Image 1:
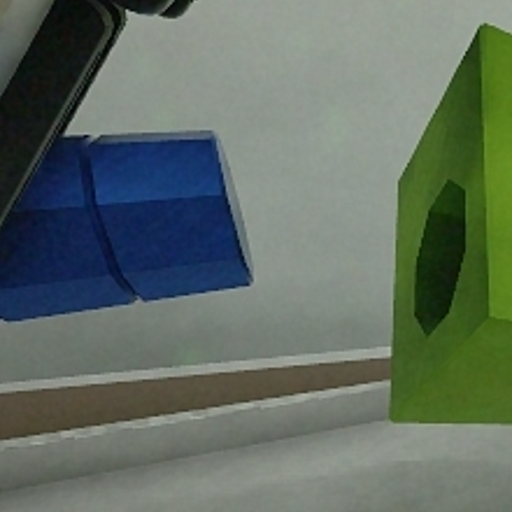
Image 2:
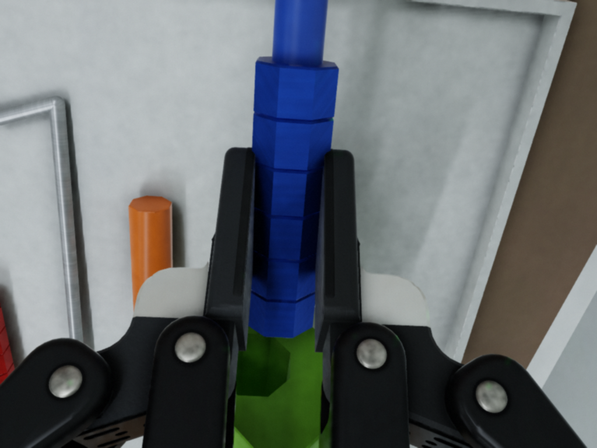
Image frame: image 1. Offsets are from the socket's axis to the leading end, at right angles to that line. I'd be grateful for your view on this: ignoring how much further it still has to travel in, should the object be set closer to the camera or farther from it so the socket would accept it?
closer
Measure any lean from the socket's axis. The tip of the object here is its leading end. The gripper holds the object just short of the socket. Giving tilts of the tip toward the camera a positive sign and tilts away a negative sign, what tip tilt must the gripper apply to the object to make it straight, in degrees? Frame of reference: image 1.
-4°
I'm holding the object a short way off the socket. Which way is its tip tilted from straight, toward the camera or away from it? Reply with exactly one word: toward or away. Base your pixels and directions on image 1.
toward
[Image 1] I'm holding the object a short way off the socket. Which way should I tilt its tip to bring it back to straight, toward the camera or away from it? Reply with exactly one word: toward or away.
away
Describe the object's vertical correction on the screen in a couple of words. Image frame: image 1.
Move it down
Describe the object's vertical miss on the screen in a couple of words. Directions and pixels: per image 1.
Too far up
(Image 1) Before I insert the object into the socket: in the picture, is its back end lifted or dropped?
Dropped
